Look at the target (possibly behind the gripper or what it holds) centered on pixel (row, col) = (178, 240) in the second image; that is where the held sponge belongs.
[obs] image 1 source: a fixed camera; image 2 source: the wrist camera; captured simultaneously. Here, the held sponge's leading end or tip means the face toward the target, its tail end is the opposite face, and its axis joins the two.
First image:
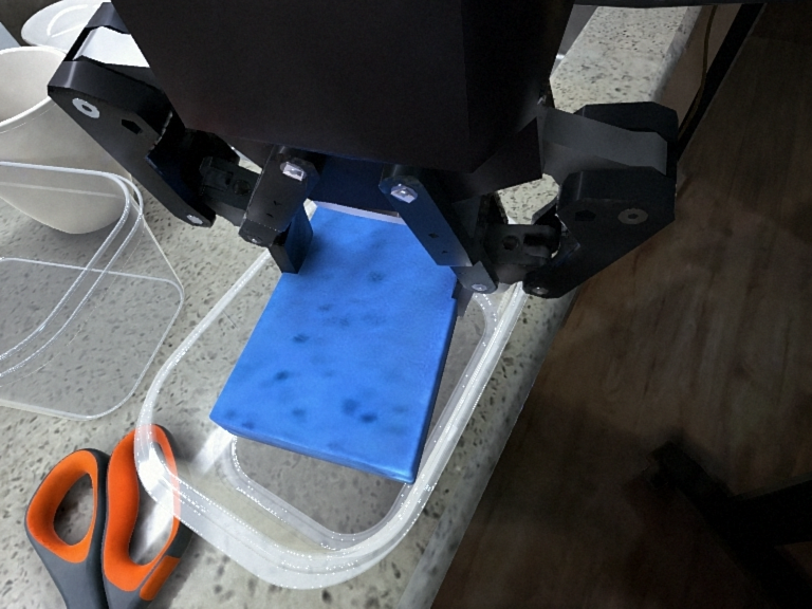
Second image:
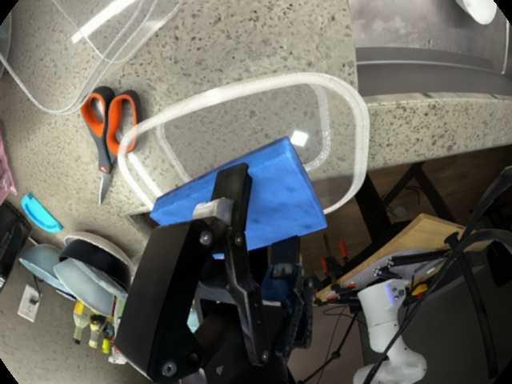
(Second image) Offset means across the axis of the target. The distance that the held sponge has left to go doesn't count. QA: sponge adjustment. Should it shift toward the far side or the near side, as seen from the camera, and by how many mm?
Near side, 13.6 mm
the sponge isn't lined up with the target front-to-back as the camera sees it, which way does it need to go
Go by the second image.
forward, toward the camera
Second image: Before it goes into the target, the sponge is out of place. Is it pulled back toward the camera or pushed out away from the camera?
Pushed out
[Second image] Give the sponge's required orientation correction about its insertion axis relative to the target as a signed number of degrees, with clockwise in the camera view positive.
14°
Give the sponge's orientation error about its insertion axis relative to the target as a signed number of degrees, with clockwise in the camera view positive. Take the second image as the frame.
-14°
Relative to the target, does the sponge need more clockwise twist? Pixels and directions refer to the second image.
Yes.
